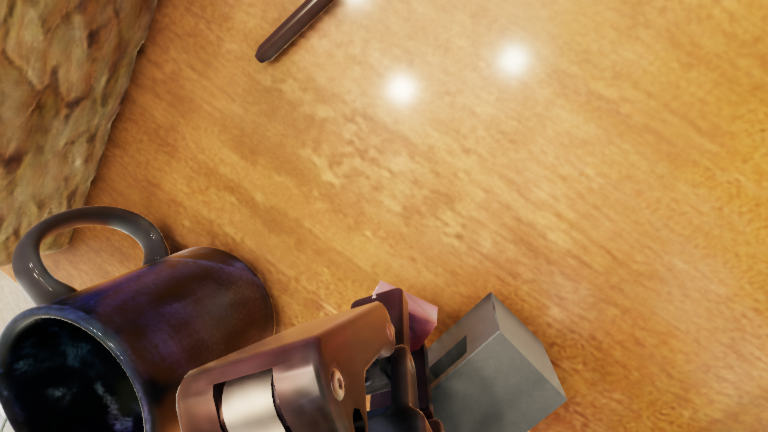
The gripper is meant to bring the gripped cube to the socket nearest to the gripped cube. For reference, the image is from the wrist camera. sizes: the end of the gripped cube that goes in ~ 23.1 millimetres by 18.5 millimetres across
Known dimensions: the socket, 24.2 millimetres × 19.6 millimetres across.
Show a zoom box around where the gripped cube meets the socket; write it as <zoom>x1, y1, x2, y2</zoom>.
<zoom>340, 260, 510, 430</zoom>
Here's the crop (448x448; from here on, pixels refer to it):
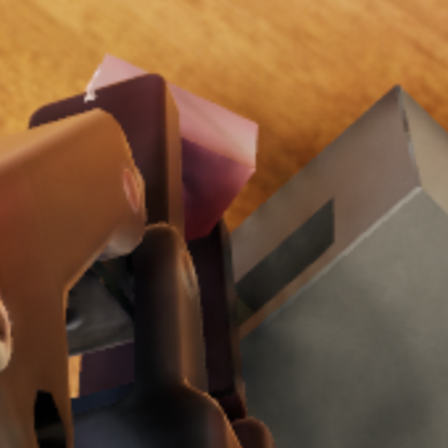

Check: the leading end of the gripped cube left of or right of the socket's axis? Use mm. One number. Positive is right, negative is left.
0.1

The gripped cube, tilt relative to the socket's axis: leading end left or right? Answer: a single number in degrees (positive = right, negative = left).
13

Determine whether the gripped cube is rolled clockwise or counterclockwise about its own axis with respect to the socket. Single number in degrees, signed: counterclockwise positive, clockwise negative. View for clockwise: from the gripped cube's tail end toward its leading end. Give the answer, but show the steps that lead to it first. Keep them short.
Across its leading end, its midline runs from [176, 257] to [256, 146]
Matched to the socket, that would run from [176, 258] to [256, 145]
So it's rolled about 2° clockwise
Answer: -2

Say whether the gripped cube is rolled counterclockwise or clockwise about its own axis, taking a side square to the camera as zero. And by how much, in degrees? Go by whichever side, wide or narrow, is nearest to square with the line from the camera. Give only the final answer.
clockwise, 23°
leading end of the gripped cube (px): [215, 202]
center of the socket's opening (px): [278, 267]
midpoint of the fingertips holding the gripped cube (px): [131, 170]
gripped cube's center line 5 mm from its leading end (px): [188, 185]
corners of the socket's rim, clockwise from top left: [229, 288], [333, 196], [334, 244], [219, 344]
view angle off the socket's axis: 75°
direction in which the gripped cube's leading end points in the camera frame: [0.84, 0.54, -0.02]
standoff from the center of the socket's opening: 14.9 mm
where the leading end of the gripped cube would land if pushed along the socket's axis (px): [283, 271]
